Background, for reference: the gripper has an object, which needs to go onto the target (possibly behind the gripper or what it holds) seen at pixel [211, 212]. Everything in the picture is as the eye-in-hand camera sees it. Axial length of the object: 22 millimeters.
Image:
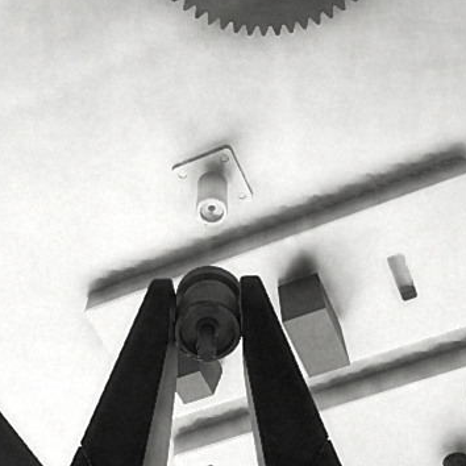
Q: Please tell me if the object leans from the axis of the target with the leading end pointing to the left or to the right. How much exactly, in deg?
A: Right, 1 degree
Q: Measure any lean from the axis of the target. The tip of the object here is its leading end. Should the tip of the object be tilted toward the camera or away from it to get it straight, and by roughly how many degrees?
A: Toward the camera, 9°
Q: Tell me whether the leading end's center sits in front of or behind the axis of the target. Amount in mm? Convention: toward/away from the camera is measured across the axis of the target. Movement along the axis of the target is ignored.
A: Behind, 4.0 mm
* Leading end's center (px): [209, 295]
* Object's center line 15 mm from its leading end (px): [207, 332]
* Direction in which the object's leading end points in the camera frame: [0.02, -0.29, 0.96]
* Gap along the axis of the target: 29.2 mm
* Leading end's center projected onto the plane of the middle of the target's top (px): [211, 225]
